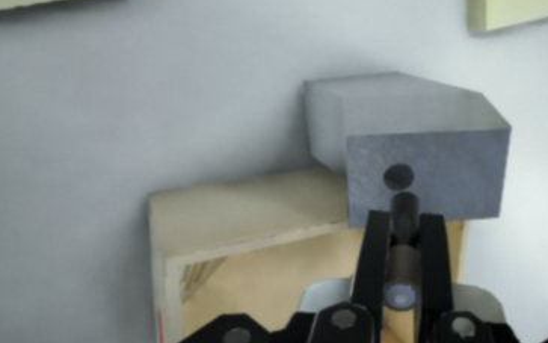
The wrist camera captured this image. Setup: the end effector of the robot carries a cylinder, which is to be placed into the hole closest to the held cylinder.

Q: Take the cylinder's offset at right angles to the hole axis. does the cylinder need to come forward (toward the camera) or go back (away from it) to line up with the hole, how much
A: forward, 3.2 mm
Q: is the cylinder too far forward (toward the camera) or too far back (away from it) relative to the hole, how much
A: too far back, 3.2 mm
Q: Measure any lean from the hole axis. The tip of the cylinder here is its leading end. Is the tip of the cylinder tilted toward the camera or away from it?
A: away
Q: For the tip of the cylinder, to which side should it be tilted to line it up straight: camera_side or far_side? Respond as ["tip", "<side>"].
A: ["tip", "camera_side"]
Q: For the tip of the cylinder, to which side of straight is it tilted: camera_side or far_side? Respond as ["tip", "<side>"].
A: ["tip", "far_side"]
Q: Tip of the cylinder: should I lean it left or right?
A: Left.
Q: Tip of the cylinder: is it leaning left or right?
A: Right.
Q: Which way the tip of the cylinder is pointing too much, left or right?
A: It points too much to the right.
